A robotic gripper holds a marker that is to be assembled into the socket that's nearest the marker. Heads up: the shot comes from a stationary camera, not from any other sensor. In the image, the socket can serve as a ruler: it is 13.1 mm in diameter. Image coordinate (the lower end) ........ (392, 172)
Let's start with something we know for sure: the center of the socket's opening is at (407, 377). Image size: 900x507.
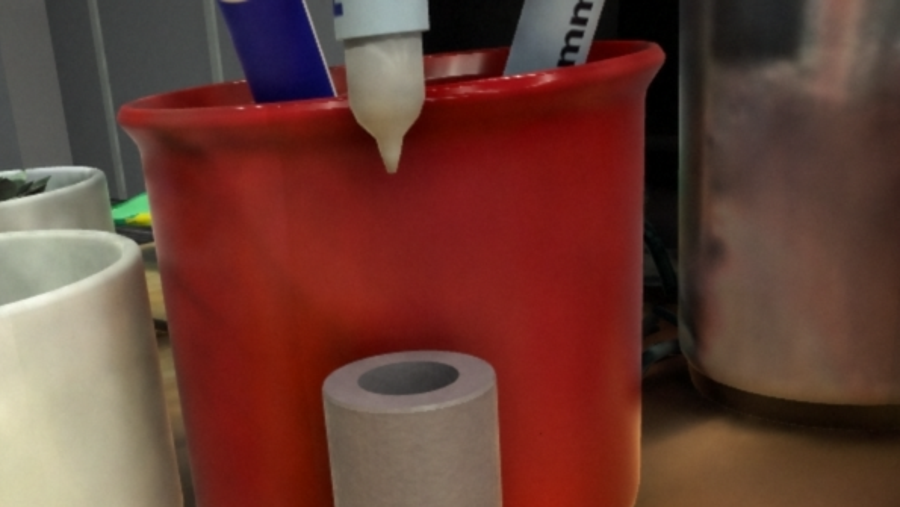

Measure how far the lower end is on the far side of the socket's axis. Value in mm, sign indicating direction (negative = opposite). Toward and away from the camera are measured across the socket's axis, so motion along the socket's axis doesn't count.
-4.1
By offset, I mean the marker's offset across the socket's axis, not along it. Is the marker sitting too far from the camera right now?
No
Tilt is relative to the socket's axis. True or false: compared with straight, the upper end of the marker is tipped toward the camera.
False
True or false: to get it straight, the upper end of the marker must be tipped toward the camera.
True
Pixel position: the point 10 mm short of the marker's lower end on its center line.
(385, 82)
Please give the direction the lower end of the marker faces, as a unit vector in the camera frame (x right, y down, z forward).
[0.11, 0.94, 0.33]
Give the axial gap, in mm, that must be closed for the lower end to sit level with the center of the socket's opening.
26.6 mm
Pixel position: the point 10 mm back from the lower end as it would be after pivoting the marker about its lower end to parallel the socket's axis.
(385, 82)
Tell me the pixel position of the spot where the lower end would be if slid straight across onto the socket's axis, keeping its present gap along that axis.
(391, 167)
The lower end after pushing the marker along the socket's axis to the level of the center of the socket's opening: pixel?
(408, 388)
